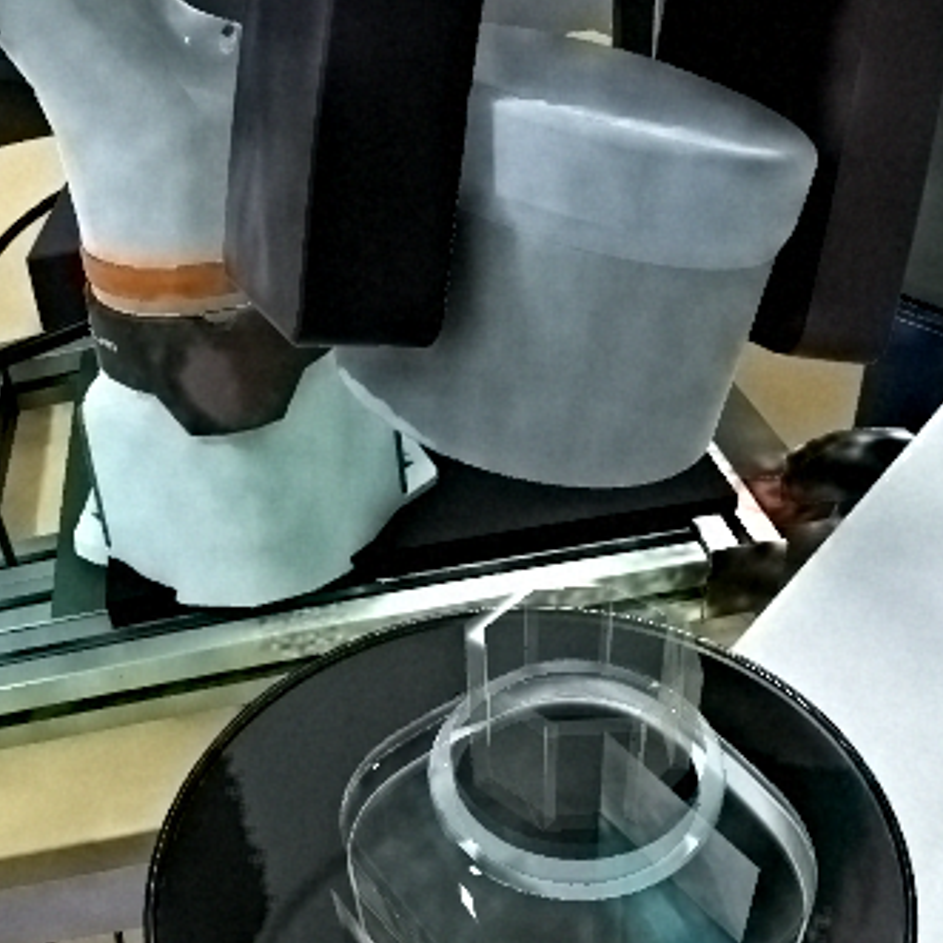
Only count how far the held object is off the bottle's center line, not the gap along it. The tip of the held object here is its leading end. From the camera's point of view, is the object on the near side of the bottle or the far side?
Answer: The near side.
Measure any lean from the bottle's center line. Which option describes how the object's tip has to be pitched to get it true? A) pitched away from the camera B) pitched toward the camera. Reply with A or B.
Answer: A
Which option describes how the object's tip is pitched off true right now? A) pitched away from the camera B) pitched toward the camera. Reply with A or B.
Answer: B
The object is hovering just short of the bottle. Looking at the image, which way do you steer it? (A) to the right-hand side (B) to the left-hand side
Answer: A
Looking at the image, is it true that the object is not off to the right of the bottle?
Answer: Yes
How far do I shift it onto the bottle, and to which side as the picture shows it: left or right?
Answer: 4 mm to the right
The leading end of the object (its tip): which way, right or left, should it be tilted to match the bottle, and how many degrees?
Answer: Right, 14°
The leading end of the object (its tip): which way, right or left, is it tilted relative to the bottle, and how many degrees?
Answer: Left, 14°
